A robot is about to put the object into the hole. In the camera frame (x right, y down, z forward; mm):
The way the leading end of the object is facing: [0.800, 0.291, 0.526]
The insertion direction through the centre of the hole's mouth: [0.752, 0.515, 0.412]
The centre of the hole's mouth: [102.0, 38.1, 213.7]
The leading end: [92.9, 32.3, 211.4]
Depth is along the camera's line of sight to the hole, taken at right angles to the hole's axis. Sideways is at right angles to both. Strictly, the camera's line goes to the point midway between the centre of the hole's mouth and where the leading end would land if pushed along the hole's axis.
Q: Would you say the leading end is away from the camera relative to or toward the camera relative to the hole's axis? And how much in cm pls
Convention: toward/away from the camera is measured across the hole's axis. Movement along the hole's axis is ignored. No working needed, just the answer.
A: away, 0.23 cm
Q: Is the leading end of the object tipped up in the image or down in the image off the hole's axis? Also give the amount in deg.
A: up, 11 deg
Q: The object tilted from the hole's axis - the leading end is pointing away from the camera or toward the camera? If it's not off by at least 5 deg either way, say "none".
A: away
